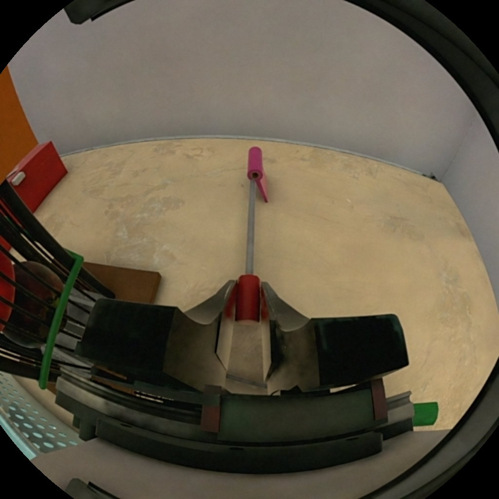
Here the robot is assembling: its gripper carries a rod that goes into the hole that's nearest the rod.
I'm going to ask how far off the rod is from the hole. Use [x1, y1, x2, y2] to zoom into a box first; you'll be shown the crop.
[210, 120, 310, 220]
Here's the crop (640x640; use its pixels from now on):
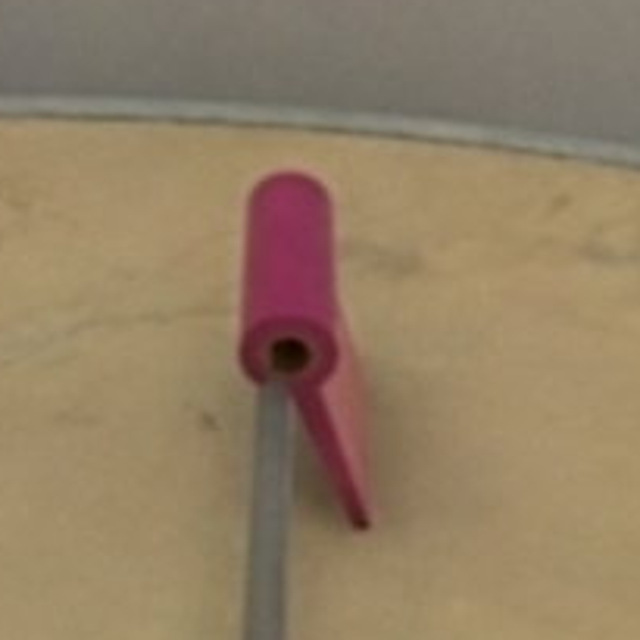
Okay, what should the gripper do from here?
Shift the rod 2.3 mm right and 4.0 mm toward the camera. Then slide it straight in.
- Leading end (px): [274, 378]
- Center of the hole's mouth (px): [288, 355]
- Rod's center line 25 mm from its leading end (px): [270, 473]
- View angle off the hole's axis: 36°
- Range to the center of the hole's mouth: 23.3 cm
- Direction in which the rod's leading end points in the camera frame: [0.03, -0.83, 0.55]
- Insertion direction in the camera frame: [0.02, -0.83, 0.56]
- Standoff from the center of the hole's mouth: 1.4 mm
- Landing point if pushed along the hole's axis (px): [274, 374]
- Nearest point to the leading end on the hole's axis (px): [288, 360]
